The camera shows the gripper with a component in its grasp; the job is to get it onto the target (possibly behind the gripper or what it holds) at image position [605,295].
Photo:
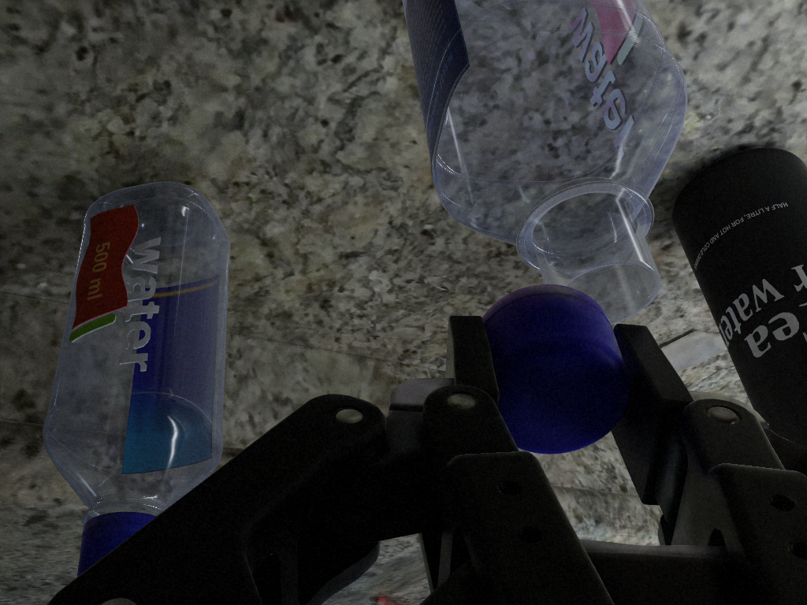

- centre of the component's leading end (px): (542, 344)
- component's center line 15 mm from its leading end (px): (551, 383)
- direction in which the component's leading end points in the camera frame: [0.03, -0.49, 0.87]
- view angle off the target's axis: 56 deg
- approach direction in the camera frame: [-0.11, -0.79, 0.60]
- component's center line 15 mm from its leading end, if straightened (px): (557, 402)
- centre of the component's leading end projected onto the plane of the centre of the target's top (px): (533, 311)
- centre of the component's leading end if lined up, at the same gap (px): (616, 327)
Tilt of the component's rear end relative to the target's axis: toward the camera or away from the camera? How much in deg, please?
25 deg toward
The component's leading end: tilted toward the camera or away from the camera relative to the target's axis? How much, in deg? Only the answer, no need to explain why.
25 deg away
